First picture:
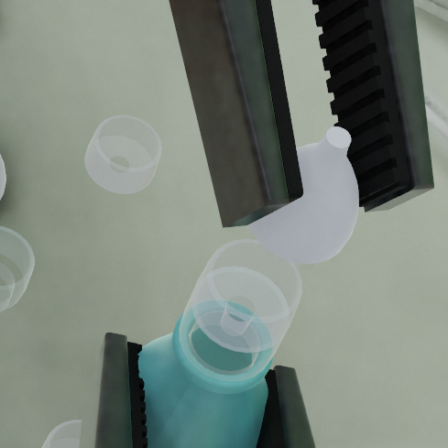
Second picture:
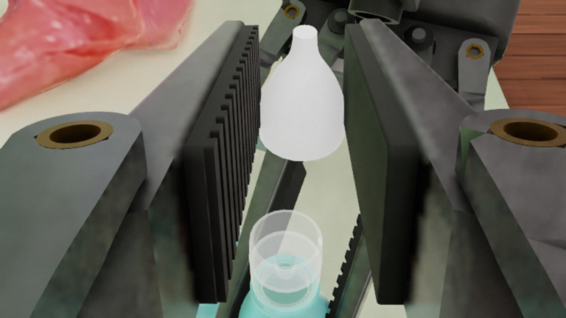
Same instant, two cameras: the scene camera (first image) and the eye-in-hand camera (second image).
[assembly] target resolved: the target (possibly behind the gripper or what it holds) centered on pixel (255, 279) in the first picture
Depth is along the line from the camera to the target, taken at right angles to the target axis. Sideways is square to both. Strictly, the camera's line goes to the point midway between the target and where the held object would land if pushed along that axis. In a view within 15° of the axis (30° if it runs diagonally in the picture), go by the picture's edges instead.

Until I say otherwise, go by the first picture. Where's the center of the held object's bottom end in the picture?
[298, 219]
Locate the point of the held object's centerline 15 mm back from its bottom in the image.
[320, 173]
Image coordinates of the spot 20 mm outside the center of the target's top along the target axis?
[283, 223]
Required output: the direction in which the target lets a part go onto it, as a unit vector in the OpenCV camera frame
[-0.29, 0.55, 0.78]
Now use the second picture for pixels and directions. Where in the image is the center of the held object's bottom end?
[301, 129]
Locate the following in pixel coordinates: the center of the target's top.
[286, 238]
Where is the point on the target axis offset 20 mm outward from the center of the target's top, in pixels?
[286, 189]
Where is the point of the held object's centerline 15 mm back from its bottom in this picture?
[303, 77]
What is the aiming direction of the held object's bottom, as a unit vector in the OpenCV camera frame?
[0.00, 0.67, 0.74]
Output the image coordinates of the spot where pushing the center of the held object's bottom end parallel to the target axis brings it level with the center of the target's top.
[298, 216]
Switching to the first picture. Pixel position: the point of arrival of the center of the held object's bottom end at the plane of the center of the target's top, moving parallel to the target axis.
[250, 312]
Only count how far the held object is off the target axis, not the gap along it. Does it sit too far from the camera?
No.
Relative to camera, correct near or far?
Far
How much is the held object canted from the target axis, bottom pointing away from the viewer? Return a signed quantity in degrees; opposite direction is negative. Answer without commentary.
0
